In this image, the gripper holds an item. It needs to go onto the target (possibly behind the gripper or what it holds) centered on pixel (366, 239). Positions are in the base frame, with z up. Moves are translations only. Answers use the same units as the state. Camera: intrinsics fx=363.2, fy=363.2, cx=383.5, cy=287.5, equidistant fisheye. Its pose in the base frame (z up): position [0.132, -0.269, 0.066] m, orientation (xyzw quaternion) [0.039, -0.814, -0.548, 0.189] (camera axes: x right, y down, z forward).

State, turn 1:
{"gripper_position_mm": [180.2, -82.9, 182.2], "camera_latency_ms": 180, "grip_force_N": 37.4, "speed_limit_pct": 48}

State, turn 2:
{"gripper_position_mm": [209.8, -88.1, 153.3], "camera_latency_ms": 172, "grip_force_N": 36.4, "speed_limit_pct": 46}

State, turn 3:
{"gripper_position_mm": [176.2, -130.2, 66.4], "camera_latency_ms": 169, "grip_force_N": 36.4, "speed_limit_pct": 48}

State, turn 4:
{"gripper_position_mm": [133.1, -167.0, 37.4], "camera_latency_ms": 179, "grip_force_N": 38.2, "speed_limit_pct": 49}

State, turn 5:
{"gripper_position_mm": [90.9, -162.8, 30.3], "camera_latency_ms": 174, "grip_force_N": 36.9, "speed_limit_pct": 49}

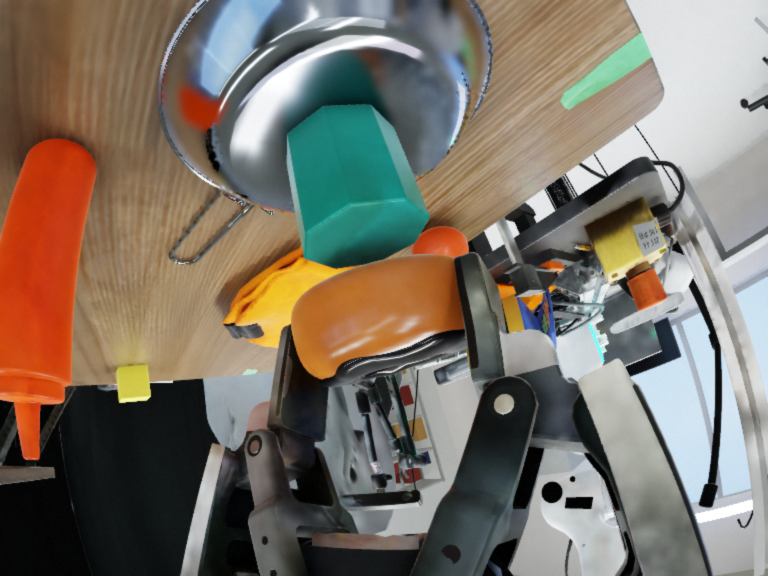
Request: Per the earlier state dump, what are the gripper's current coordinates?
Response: [90.9, -162.8, 30.3]

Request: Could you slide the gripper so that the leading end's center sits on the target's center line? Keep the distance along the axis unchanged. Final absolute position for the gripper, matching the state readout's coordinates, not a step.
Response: [95.5, -176.9, 30.3]
